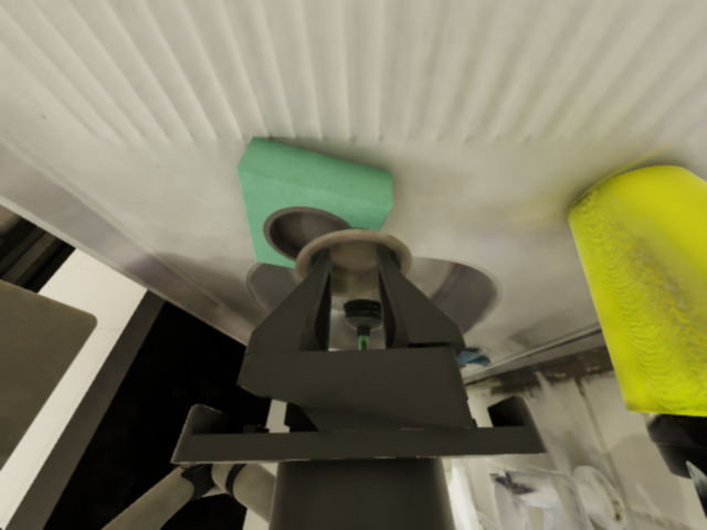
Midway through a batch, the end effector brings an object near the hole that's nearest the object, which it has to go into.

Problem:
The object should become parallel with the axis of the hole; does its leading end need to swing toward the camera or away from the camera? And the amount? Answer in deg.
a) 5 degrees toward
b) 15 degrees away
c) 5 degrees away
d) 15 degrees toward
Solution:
a

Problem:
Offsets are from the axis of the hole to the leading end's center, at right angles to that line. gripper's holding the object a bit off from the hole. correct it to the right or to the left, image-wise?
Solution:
to the left

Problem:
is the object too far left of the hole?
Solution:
no

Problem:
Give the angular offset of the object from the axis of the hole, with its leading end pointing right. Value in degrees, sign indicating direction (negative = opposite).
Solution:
-6

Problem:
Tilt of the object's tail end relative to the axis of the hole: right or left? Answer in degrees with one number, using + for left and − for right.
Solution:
-6

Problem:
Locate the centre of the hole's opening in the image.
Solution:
[312, 241]

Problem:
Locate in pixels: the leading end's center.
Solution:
[353, 248]

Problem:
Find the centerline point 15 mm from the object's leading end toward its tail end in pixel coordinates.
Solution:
[354, 267]

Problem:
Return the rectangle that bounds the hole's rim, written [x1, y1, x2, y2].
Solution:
[269, 211, 353, 263]

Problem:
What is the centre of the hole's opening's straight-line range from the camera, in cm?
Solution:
15.9 cm

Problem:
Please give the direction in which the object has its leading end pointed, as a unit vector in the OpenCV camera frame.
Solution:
[-0.05, -0.81, 0.59]

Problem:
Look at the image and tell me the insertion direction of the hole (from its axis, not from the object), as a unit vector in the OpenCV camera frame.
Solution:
[0.08, -0.85, 0.53]

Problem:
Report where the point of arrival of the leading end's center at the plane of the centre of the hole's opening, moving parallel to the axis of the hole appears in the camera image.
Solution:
[353, 244]
